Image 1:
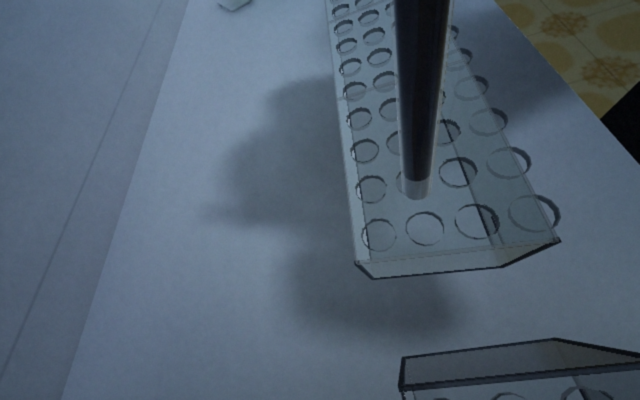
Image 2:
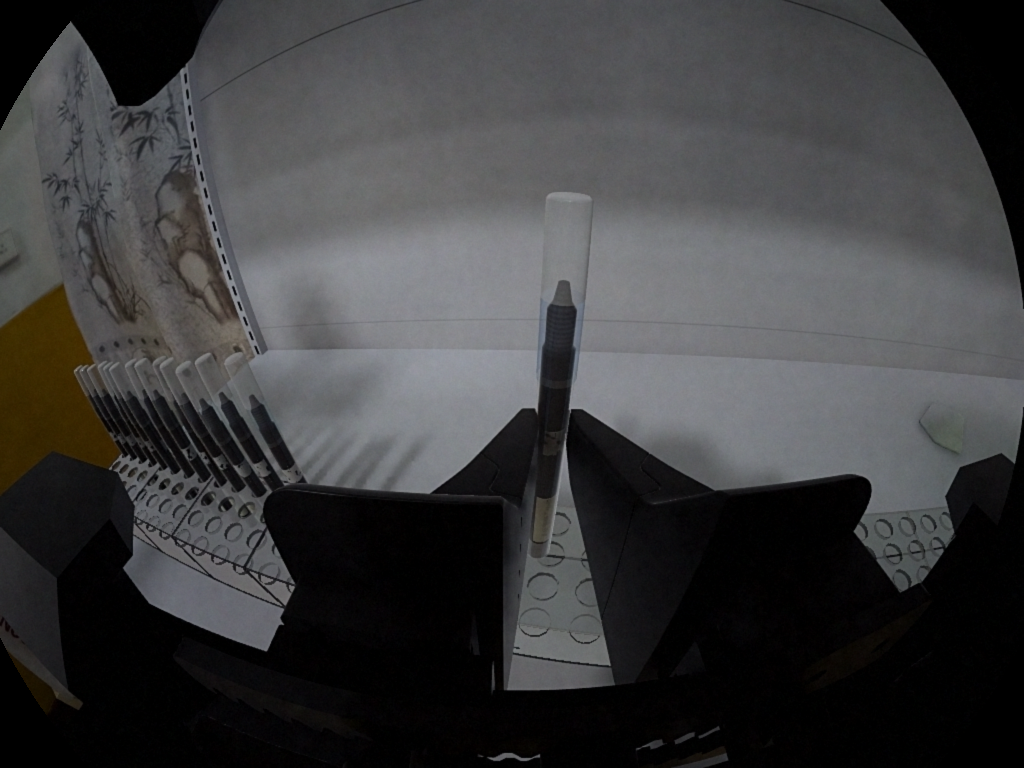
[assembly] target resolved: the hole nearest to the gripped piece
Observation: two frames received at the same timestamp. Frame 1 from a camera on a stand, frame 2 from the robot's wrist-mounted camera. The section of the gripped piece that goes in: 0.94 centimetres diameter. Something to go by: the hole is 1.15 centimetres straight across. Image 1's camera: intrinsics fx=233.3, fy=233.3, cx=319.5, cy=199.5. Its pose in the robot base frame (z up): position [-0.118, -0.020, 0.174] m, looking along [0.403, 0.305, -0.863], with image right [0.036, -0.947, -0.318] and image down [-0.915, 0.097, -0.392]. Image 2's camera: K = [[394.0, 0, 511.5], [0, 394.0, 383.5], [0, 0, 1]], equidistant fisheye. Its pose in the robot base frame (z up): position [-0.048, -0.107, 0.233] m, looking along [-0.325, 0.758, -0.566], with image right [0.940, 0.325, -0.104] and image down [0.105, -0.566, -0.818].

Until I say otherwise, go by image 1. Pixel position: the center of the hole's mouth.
(412, 180)
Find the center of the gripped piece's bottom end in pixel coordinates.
(416, 190)
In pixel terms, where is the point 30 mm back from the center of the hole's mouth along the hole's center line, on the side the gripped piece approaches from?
(415, 127)
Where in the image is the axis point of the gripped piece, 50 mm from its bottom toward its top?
(419, 47)
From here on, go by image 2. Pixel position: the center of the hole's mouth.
(550, 553)
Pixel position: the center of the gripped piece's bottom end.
(537, 549)
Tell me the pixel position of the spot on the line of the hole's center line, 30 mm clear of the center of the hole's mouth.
(547, 510)
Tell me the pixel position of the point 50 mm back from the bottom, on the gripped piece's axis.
(546, 470)
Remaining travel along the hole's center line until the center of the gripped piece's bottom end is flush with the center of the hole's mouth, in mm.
1.9 mm
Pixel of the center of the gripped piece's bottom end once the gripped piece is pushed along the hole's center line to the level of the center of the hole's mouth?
(537, 551)
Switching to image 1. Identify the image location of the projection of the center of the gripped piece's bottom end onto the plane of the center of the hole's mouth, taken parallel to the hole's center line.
(416, 192)
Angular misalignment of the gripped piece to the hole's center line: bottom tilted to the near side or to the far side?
near side
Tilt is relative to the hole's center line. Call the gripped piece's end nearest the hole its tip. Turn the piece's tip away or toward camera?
away
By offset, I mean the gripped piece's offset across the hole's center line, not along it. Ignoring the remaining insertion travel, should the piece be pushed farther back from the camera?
Yes.
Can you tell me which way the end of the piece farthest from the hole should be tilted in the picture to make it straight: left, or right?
Right
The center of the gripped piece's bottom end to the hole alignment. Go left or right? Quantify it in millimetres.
left, 1.6 mm
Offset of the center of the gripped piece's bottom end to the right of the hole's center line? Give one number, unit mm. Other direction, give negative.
1.6
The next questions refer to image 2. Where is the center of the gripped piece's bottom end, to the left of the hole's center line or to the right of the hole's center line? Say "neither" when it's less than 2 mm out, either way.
left
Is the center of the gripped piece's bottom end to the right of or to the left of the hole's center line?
left
